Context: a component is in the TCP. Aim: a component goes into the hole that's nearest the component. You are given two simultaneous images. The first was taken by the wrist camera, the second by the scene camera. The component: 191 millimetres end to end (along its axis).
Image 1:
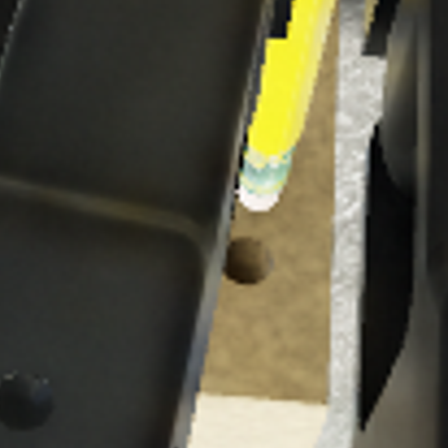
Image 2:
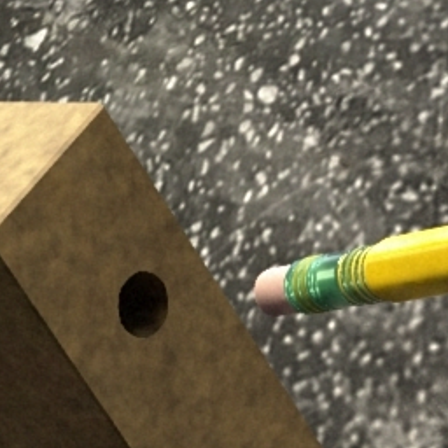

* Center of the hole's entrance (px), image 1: [246, 261]
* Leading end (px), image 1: [258, 192]
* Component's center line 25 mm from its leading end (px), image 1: [271, 127]
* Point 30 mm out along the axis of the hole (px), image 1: [266, 163]
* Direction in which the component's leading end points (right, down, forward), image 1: [-0.09, 0.43, 0.90]
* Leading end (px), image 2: [270, 293]
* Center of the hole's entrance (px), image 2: [143, 304]
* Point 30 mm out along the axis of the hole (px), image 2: [298, 315]
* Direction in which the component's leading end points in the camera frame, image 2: [-0.53, 0.07, 0.85]
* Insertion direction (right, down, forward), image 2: [-0.63, -0.08, 0.78]
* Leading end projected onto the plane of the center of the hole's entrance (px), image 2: [135, 284]
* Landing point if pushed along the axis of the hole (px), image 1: [241, 276]
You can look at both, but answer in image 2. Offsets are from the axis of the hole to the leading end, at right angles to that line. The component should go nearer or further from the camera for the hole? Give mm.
Further, 1.7 mm.
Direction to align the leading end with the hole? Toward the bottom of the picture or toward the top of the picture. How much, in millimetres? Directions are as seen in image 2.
2.6 mm down
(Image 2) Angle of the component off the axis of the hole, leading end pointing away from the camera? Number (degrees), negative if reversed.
7
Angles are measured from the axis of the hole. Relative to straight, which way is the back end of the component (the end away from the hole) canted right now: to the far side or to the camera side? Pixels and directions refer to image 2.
Camera side
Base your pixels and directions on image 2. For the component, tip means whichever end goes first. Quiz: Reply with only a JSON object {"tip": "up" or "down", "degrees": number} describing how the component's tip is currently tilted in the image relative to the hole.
{"tip": "down", "degrees": 9}
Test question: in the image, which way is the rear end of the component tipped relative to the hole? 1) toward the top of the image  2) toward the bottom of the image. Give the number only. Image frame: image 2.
1
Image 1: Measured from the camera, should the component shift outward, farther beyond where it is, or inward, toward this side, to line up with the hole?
Outward
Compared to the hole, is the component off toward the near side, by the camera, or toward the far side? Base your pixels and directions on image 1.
Toward the near side, 3.1 mm.
